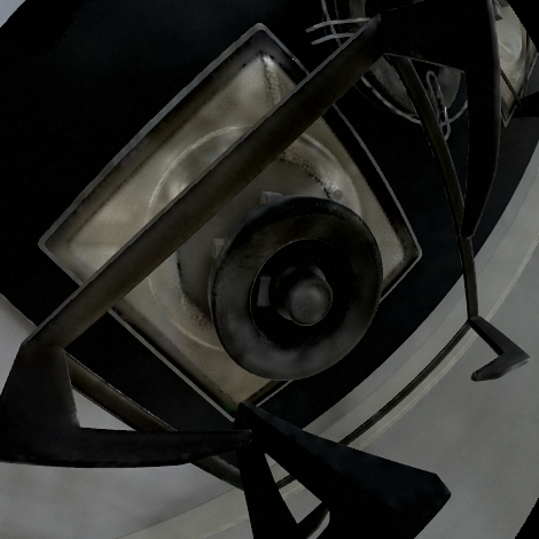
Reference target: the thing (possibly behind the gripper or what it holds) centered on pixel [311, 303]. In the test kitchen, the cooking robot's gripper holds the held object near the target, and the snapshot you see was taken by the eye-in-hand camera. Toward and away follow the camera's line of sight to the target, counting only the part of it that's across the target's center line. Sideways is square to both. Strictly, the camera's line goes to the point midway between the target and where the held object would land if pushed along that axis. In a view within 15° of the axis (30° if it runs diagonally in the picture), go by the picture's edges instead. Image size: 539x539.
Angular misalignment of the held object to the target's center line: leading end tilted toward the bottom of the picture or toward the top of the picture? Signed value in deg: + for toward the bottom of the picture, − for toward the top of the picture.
0

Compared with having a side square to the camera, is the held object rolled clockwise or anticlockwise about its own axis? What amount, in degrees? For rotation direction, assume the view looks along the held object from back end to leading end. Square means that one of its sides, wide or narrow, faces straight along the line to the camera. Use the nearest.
8° clockwise

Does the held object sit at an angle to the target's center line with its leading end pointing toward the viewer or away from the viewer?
toward

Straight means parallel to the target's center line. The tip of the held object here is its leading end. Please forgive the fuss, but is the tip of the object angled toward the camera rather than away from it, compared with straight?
Yes

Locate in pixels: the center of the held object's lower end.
[340, 337]

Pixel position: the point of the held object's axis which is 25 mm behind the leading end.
[366, 366]

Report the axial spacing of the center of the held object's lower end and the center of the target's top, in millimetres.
41

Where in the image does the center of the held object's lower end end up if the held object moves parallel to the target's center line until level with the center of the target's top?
[310, 305]

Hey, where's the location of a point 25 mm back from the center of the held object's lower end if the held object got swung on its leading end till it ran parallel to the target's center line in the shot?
[363, 362]
